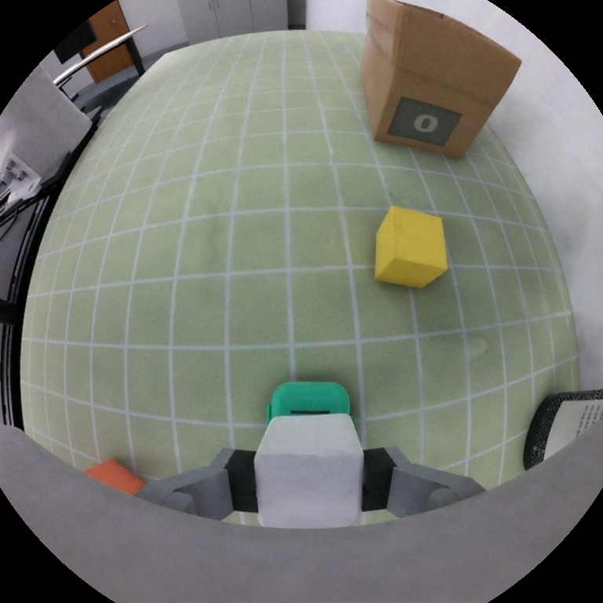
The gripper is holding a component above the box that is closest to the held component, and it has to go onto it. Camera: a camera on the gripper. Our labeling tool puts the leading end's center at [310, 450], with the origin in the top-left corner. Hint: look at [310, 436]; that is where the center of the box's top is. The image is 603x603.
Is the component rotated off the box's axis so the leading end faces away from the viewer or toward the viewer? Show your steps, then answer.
If it were straight, the component would be seen about 20° from end-on
It's seen about 25° from end-on
Its back end leans 25 - 20 = 5° away from the viewer, so its leading end points toward the viewer
Final answer: toward
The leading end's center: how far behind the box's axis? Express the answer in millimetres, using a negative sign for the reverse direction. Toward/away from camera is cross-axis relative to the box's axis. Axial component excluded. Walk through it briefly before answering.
Leading end at [310, 450], box at [310, 436]
Gap along the axis ≈ 20.9 mm
Pushed straight on, it lands at [309, 436]
Its miss has a component of 0.1 px away from the viewer
Scale that way ≈ 1.84 px/mm
Offset = 0.1 / 1.84 = 0.1 mm
Final answer: +0.1
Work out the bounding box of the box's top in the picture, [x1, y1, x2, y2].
[274, 391, 346, 475]
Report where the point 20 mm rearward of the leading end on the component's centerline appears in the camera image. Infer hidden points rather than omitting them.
[312, 473]
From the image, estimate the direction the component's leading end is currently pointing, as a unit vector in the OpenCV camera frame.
[0.01, 0.17, 0.99]
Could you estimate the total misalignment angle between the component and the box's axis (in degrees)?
5
